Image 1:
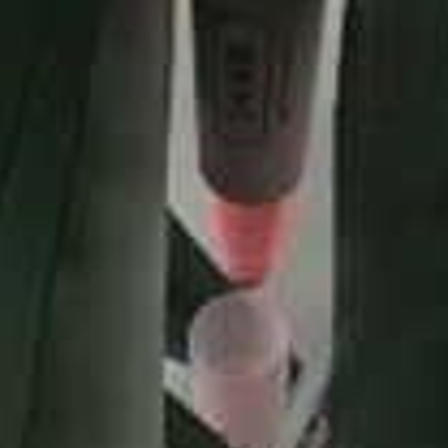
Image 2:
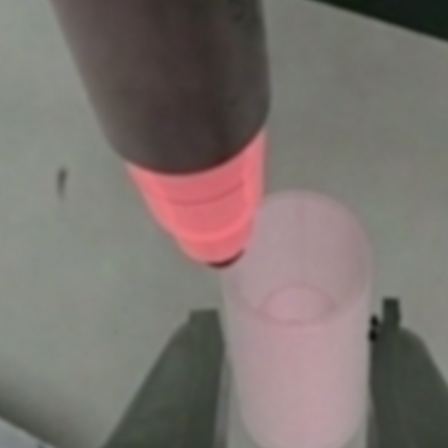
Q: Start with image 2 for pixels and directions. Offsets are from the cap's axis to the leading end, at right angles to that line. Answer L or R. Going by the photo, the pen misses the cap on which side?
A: L
